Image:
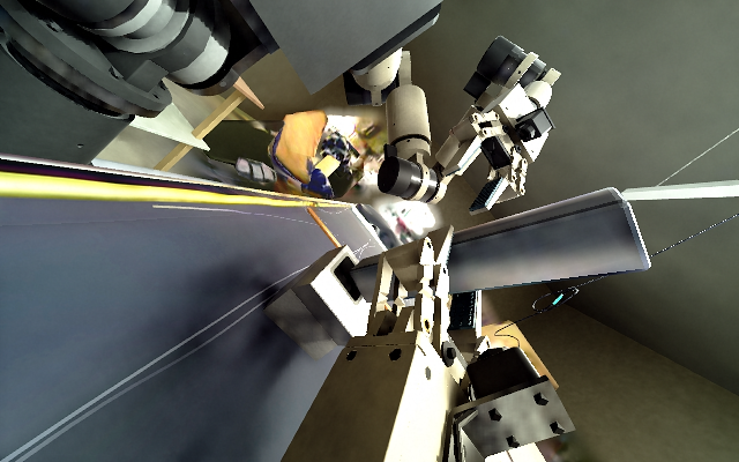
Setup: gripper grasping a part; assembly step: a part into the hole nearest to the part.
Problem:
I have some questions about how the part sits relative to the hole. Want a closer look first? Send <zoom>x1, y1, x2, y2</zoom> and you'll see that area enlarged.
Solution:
<zoom>250, 180, 500, 430</zoom>
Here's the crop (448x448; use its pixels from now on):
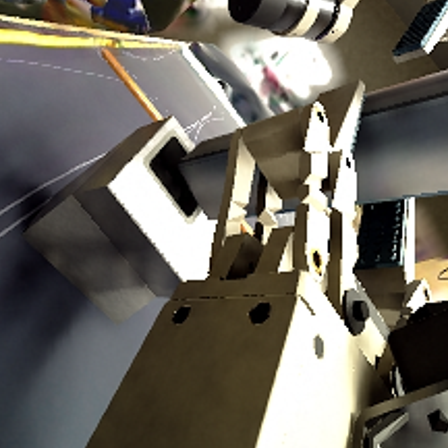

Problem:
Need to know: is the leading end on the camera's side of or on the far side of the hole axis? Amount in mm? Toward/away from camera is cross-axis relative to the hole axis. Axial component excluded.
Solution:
Far side, 11 mm

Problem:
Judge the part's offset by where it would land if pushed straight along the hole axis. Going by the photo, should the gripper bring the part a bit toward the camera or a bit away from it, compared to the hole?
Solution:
A bit toward the camera, 11 mm.

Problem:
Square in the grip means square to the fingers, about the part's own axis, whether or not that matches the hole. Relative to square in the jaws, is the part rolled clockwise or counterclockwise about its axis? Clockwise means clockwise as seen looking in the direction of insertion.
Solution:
Clockwise

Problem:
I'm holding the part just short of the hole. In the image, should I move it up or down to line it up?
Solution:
up

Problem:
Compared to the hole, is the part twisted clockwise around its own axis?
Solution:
Yes

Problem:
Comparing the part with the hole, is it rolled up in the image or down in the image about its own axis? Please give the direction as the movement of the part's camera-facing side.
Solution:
Up

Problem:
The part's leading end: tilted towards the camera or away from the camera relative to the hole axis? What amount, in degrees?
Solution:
Towards, 1 degree

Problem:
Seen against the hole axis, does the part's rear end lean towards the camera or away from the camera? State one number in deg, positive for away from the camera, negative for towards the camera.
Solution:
+1

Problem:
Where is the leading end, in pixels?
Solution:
[203, 181]

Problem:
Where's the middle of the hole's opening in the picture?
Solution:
[181, 176]

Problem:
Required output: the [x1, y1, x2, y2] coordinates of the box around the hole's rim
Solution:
[147, 134, 211, 219]

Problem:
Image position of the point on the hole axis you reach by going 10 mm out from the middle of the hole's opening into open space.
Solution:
[192, 173]

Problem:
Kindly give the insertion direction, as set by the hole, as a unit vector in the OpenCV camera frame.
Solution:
[-0.71, 0.28, 0.65]

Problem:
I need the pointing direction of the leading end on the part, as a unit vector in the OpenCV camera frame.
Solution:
[-0.72, 0.28, 0.64]

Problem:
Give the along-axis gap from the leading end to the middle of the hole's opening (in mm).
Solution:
7 mm

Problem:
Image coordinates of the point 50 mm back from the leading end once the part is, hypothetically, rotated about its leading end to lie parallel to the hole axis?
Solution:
[269, 167]

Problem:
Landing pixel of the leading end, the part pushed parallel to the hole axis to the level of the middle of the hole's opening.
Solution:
[195, 182]
